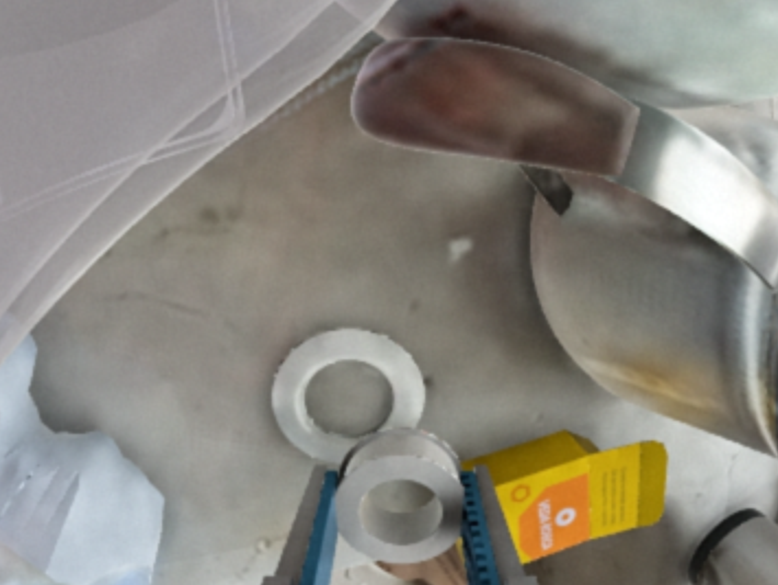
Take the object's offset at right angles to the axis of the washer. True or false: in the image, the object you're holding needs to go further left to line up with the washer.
True

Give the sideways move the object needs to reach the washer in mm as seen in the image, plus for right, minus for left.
-10.2 mm

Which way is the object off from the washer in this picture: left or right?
right

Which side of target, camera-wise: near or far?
Far.

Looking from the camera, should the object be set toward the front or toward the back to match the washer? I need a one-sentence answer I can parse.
It should be set toward the front.

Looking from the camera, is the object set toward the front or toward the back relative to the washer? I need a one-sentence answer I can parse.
It is set toward the back.

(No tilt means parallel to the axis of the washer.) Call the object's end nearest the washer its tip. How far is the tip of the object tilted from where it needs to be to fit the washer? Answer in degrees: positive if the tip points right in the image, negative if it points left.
+9°
